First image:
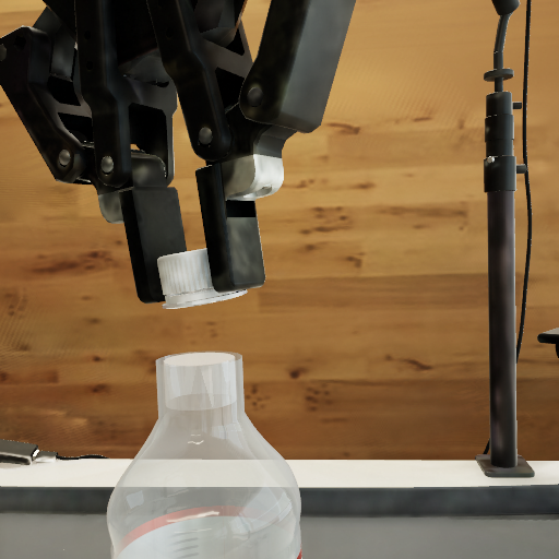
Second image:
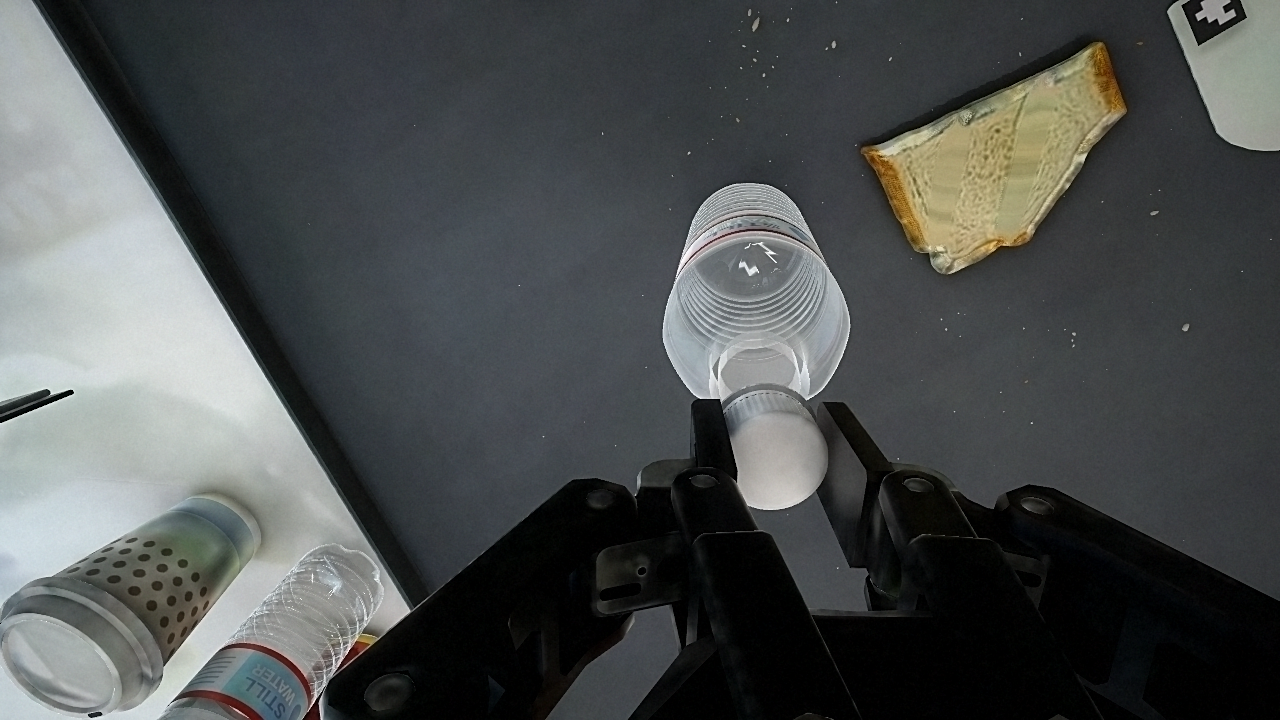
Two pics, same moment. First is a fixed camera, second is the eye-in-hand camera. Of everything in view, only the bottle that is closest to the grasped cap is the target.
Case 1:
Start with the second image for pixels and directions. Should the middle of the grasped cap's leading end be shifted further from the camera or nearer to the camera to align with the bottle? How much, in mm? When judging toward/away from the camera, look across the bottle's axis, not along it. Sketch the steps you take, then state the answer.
The second image: leading end at (762, 433), bottle at (759, 385)
The first image: leading end at (205, 301), bottle at (199, 358)
Let g be the gap along the axis, d the offset away from the second image's camera, and s the offset to the right in the second image
s ≈ -0.2 mm
In the second image it looks 12.0 mm out along the axis: 0.4 g + 0.91 d = 12.0
In the first image it looks 18.0 mm out along the axis: 0.98 g + 0.16 d + 0.08 s = 18.0
Solving: g = 17.5 mm, d = 5.5 mm
Answer: Nearer, 5.5 mm

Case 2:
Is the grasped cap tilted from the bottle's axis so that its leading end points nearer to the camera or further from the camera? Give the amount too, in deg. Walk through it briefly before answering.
Leading end at (762, 433)
10 mm back along its center line: (769, 450)
If it were straight, that would be at (763, 453)
The difference has a component of 1.7 px nearer to the camera
At about 3.73 px/mm, that's 1.7 / 3.73 = 0.5 mm
Its rear end leans asin(0.5 / 10) = 3° that way, so its leading end points further from the camera
Answer: Further, 3°
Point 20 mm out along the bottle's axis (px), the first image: (196, 294)
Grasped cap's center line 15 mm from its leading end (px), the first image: (197, 255)
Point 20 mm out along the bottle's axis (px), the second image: (761, 418)
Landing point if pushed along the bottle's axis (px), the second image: (759, 403)
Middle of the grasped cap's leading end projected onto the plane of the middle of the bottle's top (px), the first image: (207, 355)
